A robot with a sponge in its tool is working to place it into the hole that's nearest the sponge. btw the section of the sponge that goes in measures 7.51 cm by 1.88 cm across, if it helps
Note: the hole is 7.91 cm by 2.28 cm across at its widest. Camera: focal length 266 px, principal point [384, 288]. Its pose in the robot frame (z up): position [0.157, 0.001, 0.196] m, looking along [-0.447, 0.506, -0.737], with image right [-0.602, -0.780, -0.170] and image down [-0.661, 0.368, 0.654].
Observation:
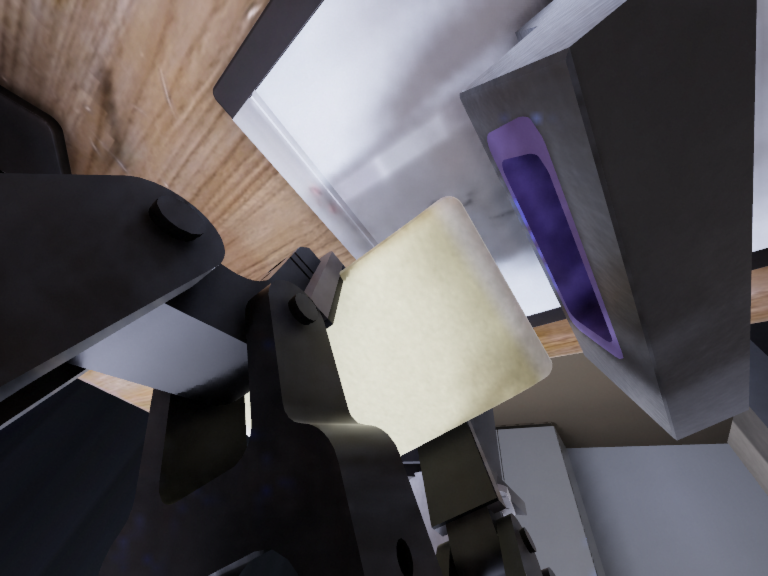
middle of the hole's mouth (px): [561, 260]
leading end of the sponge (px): [506, 288]
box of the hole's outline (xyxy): [504, 154, 612, 339]
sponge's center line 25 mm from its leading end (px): [440, 330]
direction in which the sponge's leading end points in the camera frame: [0.81, -0.56, -0.16]
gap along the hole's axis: 19.4 mm
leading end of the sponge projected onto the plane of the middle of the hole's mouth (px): [562, 252]
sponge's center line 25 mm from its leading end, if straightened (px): [440, 330]
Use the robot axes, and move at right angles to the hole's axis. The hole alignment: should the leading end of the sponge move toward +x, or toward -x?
-x
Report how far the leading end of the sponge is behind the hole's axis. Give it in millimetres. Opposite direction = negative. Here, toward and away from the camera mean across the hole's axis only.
-6.0
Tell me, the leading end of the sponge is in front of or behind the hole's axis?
in front
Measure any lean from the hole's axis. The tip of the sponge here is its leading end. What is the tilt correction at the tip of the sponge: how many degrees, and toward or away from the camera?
4° toward the camera
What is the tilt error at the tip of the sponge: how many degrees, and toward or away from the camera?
4° away from the camera
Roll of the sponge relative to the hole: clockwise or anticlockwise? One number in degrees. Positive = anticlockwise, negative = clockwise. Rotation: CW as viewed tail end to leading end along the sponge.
7
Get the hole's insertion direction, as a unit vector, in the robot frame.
[0.00, -0.94, -0.34]
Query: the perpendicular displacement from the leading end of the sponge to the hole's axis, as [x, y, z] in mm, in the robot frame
[-5.4, 1.1, -2.9]
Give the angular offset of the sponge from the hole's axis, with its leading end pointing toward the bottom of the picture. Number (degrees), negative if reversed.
0
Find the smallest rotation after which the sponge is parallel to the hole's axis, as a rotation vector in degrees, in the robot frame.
[-3, -1, 2]
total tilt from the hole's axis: 4°
